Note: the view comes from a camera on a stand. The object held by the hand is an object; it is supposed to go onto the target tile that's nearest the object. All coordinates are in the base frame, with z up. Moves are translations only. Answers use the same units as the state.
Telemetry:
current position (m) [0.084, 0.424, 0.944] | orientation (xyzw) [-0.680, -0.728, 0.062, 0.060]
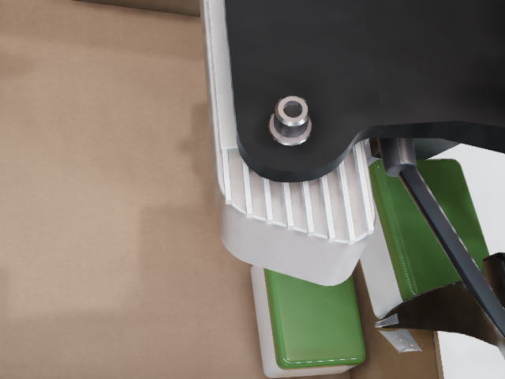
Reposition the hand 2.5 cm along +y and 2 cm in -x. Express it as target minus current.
[-0.020, 0.025, 0.000]

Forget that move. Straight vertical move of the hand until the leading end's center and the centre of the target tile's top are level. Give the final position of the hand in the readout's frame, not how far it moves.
[0.084, 0.424, 0.899]
